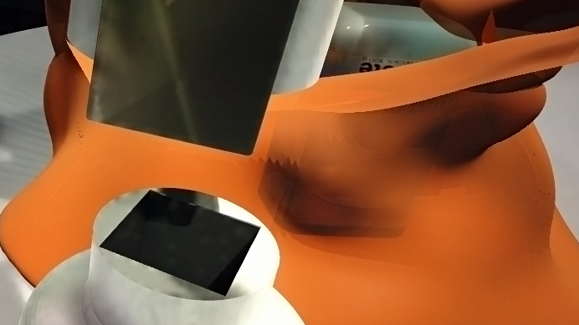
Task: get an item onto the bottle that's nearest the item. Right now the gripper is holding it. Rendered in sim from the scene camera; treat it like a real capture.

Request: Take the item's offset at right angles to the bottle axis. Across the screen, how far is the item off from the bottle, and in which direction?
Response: 4.1 mm to the left
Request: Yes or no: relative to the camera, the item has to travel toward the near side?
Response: Yes
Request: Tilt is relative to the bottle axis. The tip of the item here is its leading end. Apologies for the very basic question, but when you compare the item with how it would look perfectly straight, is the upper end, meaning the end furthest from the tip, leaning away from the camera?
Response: Yes
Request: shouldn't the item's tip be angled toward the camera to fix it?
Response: no
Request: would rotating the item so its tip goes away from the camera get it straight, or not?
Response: yes
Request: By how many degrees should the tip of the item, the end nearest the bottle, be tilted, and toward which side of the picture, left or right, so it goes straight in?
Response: 3° to the right
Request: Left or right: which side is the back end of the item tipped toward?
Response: Right
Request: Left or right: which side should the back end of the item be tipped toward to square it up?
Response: Left
